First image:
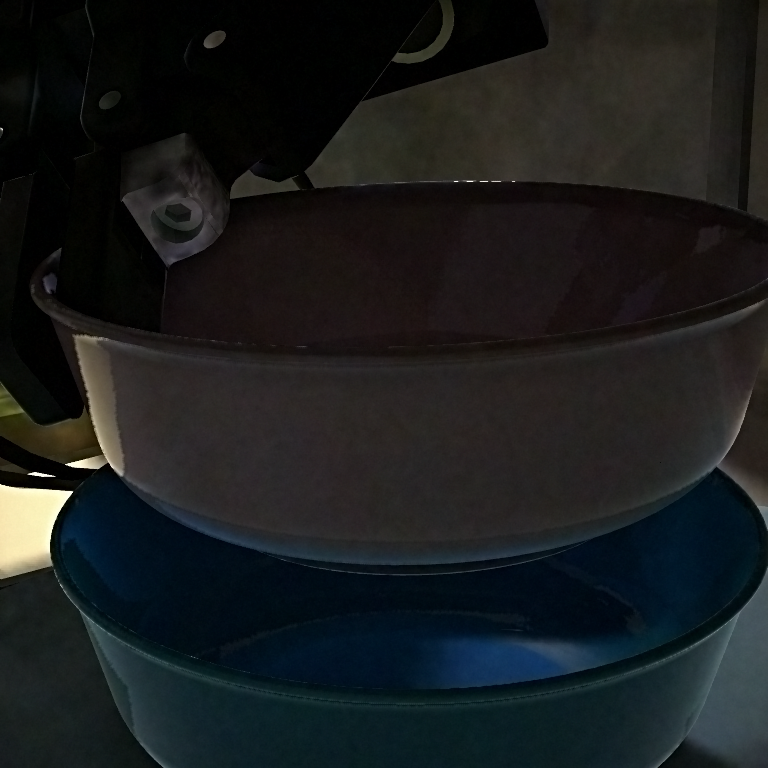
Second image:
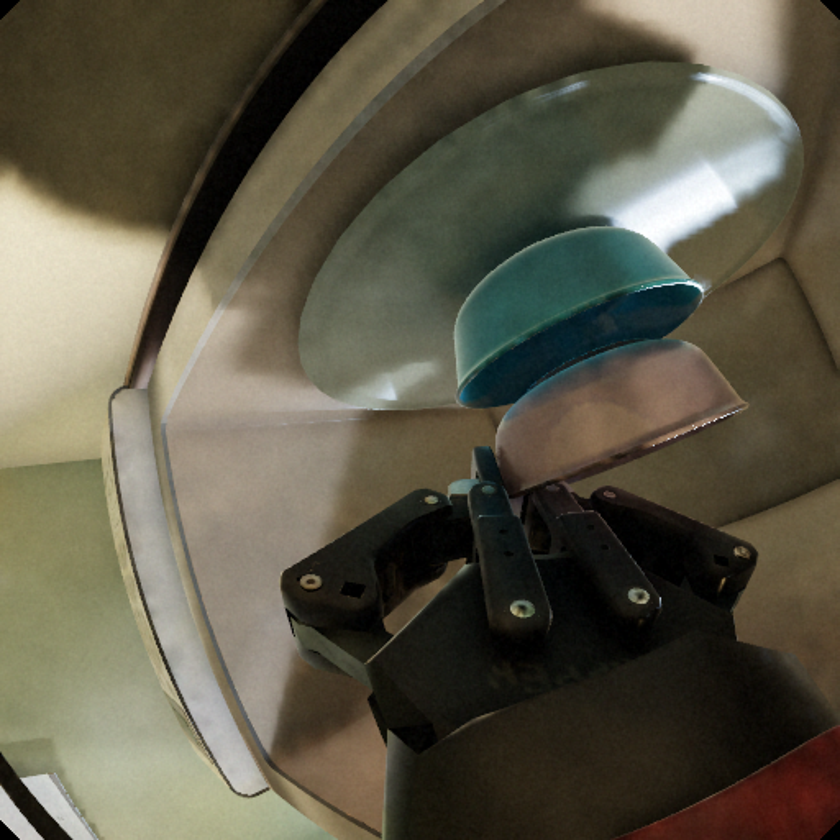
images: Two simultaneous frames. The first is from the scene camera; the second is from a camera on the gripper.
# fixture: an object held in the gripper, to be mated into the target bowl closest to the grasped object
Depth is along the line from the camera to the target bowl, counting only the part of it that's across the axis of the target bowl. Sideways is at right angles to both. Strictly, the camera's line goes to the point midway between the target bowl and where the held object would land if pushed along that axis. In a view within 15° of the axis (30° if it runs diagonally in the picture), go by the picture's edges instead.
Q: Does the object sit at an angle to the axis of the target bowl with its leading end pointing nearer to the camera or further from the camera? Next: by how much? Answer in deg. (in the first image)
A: Nearer, 4°

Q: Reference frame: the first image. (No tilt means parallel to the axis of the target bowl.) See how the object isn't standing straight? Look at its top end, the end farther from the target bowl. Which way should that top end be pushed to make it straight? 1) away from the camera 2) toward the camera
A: 2

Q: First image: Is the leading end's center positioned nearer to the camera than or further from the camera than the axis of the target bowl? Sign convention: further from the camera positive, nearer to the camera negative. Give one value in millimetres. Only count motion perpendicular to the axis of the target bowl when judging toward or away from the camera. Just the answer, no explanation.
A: -8

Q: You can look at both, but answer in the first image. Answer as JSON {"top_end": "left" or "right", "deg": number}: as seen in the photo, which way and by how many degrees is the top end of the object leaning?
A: {"top_end": "left", "deg": 2}

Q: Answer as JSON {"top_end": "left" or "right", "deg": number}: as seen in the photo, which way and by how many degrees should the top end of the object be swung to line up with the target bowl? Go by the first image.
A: {"top_end": "right", "deg": 2}

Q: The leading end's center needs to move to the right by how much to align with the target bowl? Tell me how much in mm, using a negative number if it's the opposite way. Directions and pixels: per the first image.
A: -2
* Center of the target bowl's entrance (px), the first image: (408, 519)
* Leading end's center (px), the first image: (423, 500)
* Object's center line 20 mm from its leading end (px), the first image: (418, 379)
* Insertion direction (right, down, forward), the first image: [0.00, 0.94, 0.35]
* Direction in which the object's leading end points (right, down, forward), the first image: [0.04, 0.96, 0.28]
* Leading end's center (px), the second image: (591, 374)
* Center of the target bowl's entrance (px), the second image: (584, 355)
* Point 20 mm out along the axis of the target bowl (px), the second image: (603, 398)
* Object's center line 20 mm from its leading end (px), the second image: (607, 416)
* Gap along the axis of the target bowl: 7 mm
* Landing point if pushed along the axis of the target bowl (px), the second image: (584, 359)
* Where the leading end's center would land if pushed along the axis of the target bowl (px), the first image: (422, 541)
